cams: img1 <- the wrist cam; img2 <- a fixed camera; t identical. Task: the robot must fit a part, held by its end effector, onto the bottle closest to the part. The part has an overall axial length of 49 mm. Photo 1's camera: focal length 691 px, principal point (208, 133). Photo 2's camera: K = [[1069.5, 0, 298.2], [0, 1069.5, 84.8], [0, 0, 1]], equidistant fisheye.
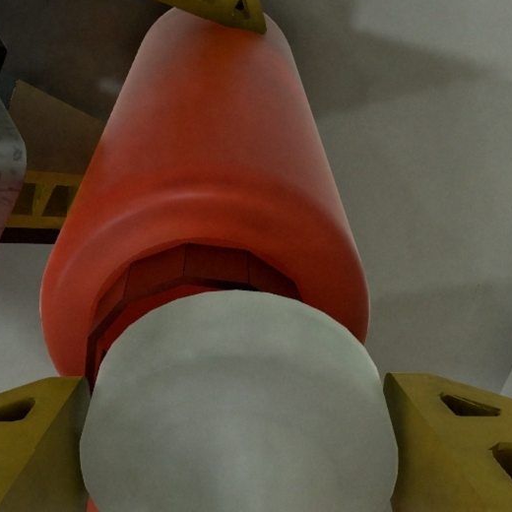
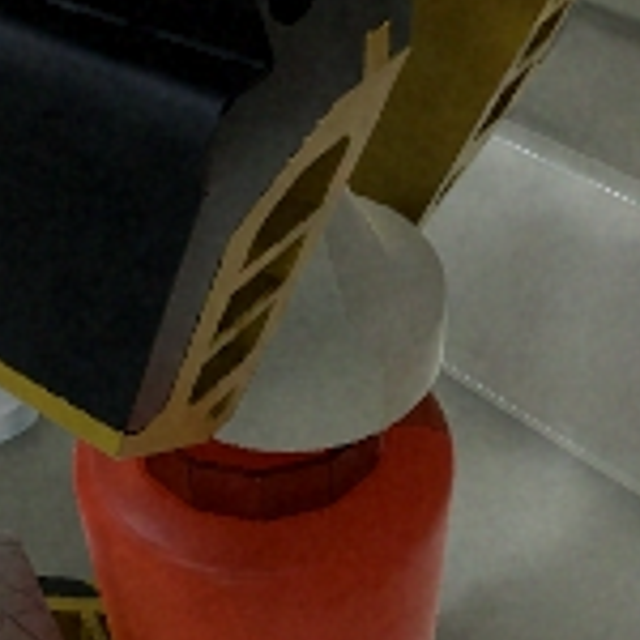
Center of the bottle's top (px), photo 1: (201, 377)
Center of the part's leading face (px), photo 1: (237, 403)
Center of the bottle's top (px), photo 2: (258, 379)
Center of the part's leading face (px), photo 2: (290, 344)
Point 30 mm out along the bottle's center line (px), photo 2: (250, 190)
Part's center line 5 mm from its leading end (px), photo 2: (289, 316)
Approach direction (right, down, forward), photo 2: [0.01, 0.89, 0.46]
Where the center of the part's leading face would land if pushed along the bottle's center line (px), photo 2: (291, 362)
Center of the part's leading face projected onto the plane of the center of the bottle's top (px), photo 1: (237, 386)
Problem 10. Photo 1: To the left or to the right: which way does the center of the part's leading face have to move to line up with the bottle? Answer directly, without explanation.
Left
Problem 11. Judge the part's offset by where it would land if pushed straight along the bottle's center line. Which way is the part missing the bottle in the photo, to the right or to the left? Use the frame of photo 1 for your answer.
It's missing it to the right.
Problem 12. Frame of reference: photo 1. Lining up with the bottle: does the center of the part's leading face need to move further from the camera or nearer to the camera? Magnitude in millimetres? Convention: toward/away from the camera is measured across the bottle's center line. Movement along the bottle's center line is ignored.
1.5 mm nearer
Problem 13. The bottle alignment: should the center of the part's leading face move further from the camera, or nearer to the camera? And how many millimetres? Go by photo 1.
1.5 mm nearer
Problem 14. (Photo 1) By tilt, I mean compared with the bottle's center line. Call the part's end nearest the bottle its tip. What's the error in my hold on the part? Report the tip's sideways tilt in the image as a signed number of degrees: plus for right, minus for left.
2°
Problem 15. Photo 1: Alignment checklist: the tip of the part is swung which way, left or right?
right
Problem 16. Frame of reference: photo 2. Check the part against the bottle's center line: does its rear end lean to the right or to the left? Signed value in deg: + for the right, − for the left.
-1
